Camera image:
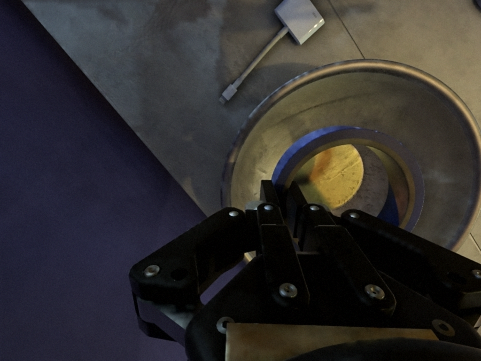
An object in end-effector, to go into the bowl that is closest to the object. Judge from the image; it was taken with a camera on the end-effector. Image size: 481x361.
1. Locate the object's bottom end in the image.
(334, 191)
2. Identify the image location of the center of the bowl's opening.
(348, 200)
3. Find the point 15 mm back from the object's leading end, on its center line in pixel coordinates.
(341, 199)
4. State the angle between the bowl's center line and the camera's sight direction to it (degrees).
28°
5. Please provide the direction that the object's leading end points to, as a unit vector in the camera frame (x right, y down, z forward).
[0.05, -0.28, 0.96]
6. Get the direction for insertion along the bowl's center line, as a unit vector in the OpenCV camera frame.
[0.06, -0.28, 0.96]
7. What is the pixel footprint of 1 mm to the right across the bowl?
1.3
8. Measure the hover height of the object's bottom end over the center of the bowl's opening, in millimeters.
8.7 mm
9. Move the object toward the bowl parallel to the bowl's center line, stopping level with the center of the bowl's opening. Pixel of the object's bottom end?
(330, 188)
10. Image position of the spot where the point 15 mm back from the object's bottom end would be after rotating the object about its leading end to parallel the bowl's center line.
(341, 199)
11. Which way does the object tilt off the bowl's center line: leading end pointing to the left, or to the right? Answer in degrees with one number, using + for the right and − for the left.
0
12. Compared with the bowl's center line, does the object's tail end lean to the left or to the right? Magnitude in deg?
0°
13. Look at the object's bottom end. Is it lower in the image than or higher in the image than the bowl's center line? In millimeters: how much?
higher, 9.3 mm
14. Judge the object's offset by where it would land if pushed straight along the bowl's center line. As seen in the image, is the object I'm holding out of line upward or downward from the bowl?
upward
